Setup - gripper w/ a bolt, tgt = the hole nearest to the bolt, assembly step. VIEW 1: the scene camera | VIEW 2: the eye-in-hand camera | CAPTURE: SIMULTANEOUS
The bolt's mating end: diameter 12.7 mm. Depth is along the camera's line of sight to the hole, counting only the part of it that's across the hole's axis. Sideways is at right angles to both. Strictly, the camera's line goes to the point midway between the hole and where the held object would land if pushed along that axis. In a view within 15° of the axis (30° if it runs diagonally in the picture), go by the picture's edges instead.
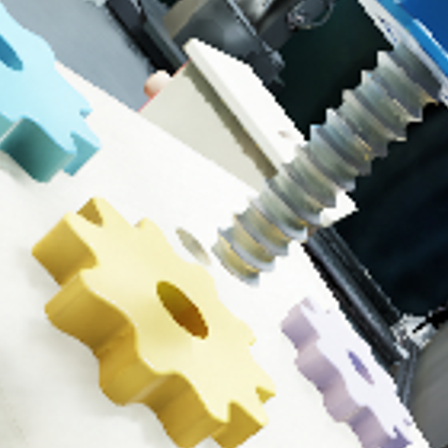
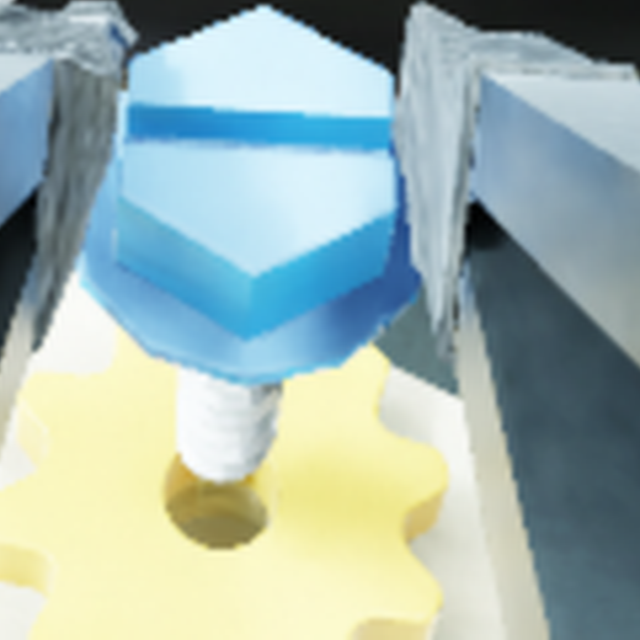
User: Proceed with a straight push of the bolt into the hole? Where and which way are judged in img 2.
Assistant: Not yet. Swing the bolt's rear end 5.8° to the far side, pivoting on its leading end. Then guide it straight in.
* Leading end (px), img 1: (232, 268)
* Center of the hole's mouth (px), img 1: (183, 309)
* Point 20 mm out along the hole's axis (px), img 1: (262, 241)
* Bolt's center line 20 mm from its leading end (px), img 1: (309, 187)
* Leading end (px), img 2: (227, 429)
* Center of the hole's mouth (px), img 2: (221, 490)
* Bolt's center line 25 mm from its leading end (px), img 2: (239, 318)
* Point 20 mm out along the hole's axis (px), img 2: (237, 393)
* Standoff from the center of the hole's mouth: 12.5 mm
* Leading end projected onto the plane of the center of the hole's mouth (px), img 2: (217, 488)
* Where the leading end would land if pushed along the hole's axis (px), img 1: (184, 309)
